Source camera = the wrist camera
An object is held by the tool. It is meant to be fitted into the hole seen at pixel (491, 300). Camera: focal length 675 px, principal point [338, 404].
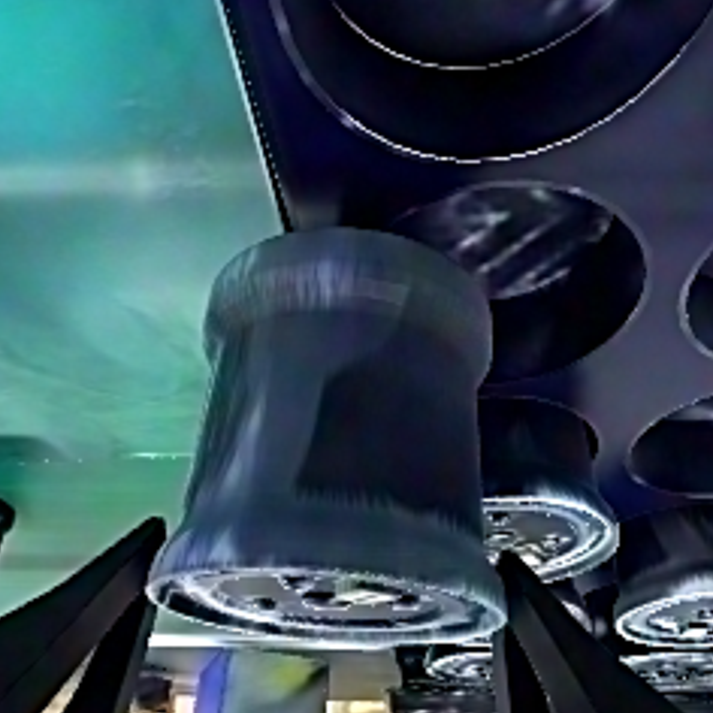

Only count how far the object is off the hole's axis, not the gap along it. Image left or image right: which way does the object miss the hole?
Image left

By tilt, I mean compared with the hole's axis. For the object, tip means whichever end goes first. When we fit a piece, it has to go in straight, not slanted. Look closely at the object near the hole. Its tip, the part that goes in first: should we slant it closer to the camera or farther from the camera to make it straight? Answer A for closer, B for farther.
B

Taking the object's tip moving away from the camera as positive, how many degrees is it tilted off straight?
-6°

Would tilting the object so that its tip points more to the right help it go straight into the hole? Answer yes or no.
no

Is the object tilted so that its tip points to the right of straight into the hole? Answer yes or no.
yes
